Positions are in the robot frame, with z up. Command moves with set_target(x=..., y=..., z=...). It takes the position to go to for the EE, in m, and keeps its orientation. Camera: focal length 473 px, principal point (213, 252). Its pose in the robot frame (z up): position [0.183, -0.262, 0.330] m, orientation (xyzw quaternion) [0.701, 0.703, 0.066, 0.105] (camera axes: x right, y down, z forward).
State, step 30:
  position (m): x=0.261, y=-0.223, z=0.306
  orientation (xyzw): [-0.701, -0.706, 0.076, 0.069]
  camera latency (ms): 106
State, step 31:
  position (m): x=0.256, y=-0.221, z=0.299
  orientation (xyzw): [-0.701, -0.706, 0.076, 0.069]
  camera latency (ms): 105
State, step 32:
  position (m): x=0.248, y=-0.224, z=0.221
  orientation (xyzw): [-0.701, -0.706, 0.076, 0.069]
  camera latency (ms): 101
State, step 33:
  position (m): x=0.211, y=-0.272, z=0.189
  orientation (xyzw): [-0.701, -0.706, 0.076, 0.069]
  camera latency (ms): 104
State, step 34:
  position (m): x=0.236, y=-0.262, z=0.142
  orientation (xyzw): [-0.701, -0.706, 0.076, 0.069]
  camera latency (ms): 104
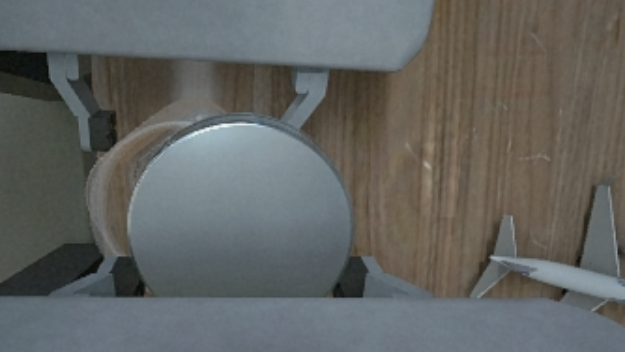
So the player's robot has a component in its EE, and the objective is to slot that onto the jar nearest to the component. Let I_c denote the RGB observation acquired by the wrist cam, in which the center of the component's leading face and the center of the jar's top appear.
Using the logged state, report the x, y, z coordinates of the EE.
x=0.236, y=-0.262, z=0.142
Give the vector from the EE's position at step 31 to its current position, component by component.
x=-0.020, y=-0.041, z=-0.157
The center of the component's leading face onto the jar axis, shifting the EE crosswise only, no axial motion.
set_target(x=0.236, y=-0.289, z=0.142)
